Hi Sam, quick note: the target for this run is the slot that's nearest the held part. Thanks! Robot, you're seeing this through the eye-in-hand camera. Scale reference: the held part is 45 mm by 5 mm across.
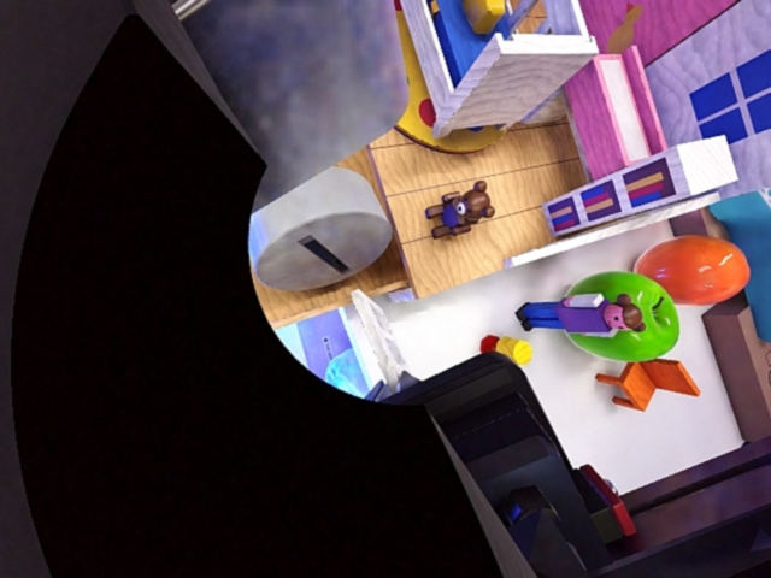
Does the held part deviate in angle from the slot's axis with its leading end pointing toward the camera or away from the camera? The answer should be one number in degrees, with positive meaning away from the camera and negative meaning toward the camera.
+6
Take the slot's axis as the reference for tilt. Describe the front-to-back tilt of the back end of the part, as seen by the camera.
Leaning toward the camera
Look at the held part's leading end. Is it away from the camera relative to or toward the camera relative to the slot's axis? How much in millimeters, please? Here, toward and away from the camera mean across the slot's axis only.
Away, 17.6 mm
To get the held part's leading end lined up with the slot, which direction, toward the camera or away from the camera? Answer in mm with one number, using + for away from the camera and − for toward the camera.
-17.6
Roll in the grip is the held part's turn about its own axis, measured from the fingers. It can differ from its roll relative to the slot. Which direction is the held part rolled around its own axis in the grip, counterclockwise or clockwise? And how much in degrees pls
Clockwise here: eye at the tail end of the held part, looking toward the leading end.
0°
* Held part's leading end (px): (367, 302)
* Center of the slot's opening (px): (329, 258)
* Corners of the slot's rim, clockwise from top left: (303, 244), (314, 239), (348, 268), (340, 272)
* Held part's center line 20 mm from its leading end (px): (381, 333)
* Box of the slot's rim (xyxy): [303, 239, 348, 272]
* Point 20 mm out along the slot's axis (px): (342, 291)
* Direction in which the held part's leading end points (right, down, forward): [-0.40, -0.83, 0.38]
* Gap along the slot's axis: 25.5 mm
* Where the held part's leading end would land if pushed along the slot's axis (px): (352, 264)
